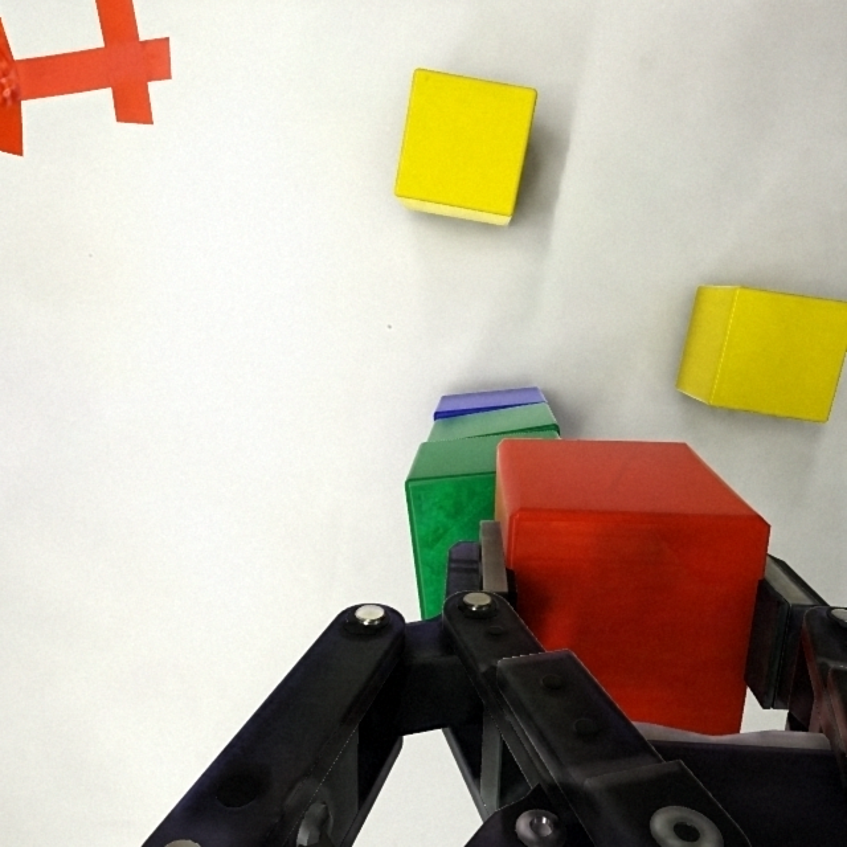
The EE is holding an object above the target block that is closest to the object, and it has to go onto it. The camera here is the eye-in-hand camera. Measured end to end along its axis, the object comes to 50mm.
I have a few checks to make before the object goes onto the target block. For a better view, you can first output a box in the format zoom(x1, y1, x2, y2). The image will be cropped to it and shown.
zoom(327, 230, 847, 750)
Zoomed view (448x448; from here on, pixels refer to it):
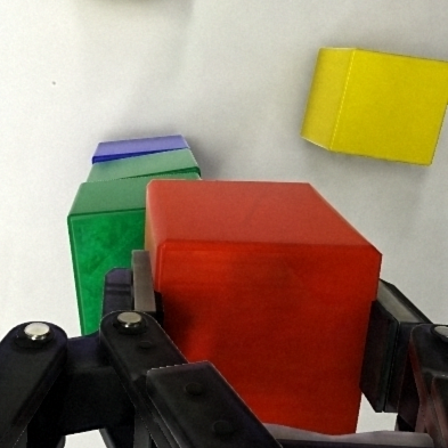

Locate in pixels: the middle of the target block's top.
(146, 280)

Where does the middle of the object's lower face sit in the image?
(223, 255)

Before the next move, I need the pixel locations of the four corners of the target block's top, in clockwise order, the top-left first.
(66, 215), (215, 201), (226, 343), (83, 352)

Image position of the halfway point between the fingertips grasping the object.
(235, 281)

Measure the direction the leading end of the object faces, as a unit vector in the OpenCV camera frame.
[0.06, -0.26, 0.96]

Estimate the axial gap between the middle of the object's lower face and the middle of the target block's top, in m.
0.0097 m

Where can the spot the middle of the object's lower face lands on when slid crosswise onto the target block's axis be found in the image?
(147, 291)

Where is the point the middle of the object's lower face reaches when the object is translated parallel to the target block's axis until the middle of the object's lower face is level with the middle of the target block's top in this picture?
(219, 245)

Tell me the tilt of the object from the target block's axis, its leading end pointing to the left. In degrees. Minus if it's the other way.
0

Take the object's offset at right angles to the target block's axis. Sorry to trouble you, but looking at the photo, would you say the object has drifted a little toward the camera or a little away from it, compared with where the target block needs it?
toward

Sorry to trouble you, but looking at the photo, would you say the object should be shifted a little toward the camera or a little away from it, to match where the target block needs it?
away

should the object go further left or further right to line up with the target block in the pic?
further left

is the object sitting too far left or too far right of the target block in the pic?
too far right

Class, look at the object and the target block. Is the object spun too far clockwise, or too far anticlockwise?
clockwise

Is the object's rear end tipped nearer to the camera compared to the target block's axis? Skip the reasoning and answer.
no

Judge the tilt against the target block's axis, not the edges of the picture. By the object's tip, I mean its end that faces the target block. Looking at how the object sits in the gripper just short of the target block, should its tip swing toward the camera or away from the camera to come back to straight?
Its tip should swing 5° away from the camera.
